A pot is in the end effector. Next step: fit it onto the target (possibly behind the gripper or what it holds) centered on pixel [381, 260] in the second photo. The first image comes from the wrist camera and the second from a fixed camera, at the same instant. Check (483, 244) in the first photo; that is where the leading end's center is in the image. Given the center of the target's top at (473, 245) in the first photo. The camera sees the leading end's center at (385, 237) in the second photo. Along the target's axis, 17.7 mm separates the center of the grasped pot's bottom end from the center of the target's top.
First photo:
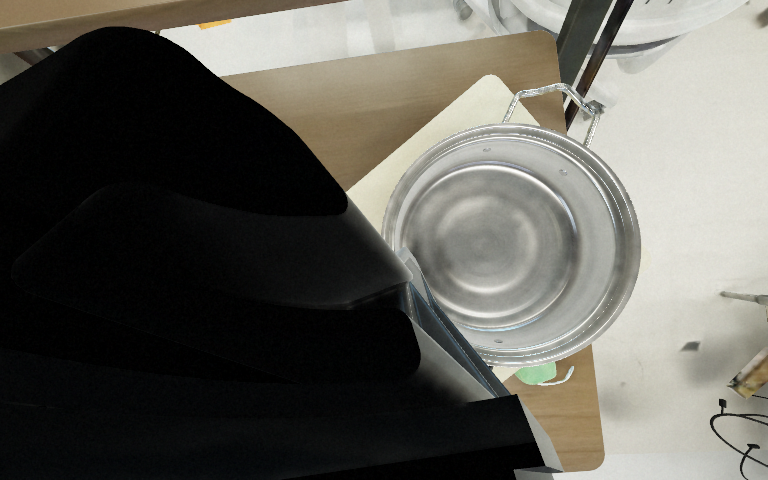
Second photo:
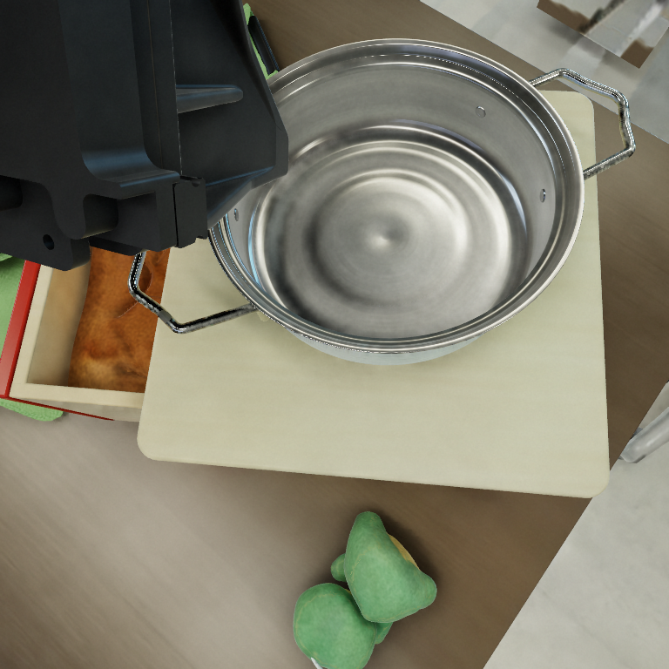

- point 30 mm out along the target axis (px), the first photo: (492, 246)
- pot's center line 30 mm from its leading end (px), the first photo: (501, 241)
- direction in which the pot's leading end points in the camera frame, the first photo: [0.16, 0.06, 0.99]
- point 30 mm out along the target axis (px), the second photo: (386, 220)
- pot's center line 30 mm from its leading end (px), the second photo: (387, 175)
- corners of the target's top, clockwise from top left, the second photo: (200, 72), (594, 91), (612, 501), (131, 458)
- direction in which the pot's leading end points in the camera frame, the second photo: [0.08, 0.36, 0.93]
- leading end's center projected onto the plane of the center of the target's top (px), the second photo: (382, 259)
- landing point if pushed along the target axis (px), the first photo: (473, 244)

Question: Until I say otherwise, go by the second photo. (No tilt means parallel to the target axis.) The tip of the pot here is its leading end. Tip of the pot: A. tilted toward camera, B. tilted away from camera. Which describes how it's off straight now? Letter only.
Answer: A

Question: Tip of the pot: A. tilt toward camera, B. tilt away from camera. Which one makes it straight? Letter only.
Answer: B

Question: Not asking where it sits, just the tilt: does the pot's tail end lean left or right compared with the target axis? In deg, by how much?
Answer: left, 3°

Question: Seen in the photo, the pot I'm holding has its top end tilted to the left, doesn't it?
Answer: Yes

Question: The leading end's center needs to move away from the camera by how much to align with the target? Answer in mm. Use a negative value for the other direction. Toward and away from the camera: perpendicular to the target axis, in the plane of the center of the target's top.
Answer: -0.5

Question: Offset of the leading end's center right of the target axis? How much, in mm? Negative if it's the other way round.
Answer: +0.6

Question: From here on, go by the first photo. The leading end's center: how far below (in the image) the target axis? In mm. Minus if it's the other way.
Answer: -0.8
